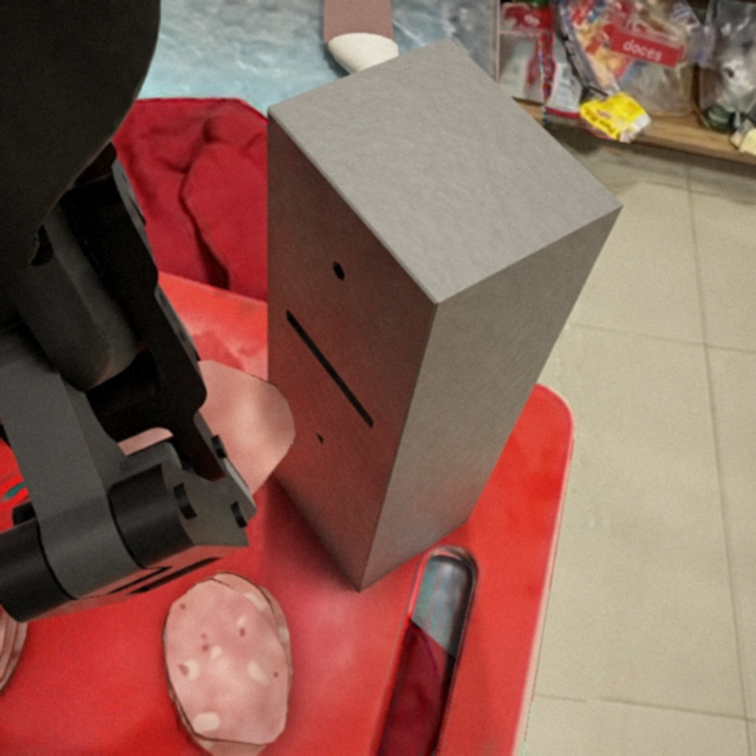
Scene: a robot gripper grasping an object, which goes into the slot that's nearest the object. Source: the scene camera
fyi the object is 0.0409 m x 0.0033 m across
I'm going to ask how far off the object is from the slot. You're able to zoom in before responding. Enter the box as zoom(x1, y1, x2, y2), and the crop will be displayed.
zoom(190, 250, 480, 540)
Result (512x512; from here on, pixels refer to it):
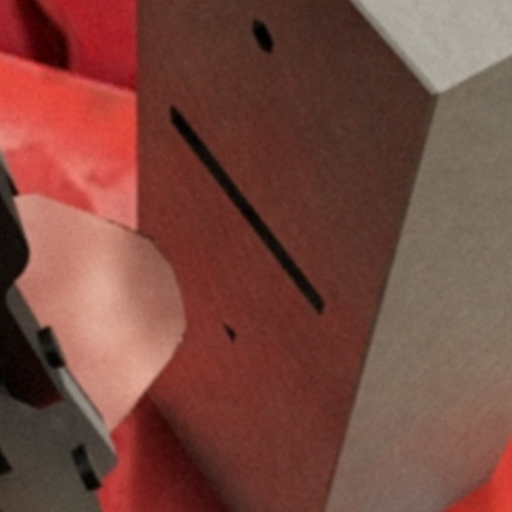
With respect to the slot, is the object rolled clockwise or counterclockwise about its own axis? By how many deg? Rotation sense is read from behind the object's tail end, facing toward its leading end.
Clockwise, 18 deg
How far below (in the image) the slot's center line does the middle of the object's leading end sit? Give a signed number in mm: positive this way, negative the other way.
5
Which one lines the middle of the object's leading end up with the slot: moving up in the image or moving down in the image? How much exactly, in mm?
Up, 5 mm
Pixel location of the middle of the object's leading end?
x=177, y=280
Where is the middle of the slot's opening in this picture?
x=244, y=206
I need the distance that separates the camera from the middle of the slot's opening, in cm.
24.4 cm
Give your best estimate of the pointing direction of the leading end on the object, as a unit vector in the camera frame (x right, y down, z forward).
[0.88, -0.28, 0.39]
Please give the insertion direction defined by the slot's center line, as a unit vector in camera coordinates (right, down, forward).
[0.81, -0.45, 0.38]
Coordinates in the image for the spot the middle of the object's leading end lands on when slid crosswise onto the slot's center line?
x=161, y=250
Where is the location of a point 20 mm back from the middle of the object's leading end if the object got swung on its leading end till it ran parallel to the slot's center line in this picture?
x=61, y=342
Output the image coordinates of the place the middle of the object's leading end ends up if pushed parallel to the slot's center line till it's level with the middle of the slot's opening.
x=259, y=235
